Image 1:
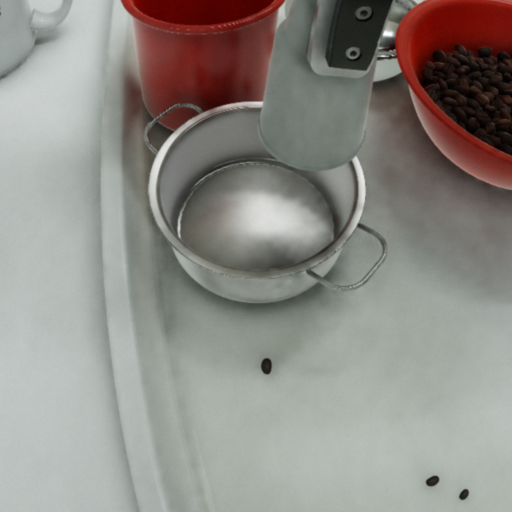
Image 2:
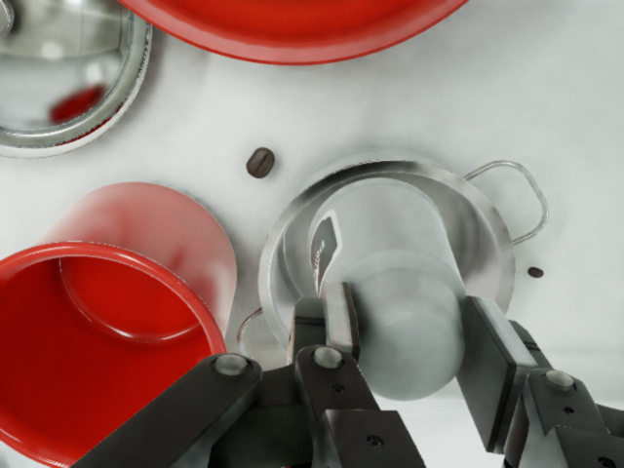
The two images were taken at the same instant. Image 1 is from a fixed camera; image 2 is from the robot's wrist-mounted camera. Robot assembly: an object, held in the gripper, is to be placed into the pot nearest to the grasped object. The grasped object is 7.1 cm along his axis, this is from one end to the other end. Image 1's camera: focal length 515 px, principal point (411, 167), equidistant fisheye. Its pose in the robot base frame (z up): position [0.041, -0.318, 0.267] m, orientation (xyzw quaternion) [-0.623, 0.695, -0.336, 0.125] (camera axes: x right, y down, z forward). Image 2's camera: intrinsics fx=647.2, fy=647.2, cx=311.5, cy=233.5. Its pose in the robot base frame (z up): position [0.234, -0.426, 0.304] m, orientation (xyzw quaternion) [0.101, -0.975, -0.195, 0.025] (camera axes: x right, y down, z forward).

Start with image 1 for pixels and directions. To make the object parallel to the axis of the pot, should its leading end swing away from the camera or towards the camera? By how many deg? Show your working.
Leading end at (311, 129)
20 mm back along its center line: (317, 96)
If it were straight, that would be at (316, 96)
The difference has a component of 0.2 px towards the camera
At about 1.68 px/mm, that's 0.2 / 1.68 = 0.1 mm
Its back end leans asin(0.1 / 20) = 0° that way
Answer: 0 degrees
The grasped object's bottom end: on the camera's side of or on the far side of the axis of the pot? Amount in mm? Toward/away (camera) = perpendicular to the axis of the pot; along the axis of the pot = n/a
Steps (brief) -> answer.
Image 1: leading end at (311, 129), pot at (256, 178)
Image 2: leading end at (376, 243), pot at (386, 284)
Let g be the gap along the axis, d the offset away from image 1's camera, and s the offset to the right in image 1
s ≈ 22.2 mm
In image 1 it looks 22.0 mm out along the axis: 0.61 g + 0.79 d - 0.06 s = 22.0
In image 2 it looks -14.1 mm out along the axis: 0.47 g - 0.48 d - 0.74 s = -14.1
Solving: g = 19.6 mm, d = 14.4 mm
Answer: 14.4 mm to the far side
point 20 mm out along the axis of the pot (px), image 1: (257, 149)
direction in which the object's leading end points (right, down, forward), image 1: [-0.25, 0.62, 0.74]
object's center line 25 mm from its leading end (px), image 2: (385, 275)
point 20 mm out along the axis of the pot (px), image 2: (392, 309)
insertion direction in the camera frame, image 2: [-0.01, -0.39, 0.92]
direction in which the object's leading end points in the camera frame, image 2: [-0.02, -0.38, 0.92]
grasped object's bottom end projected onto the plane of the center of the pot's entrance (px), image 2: (370, 222)
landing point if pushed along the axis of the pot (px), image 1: (307, 158)
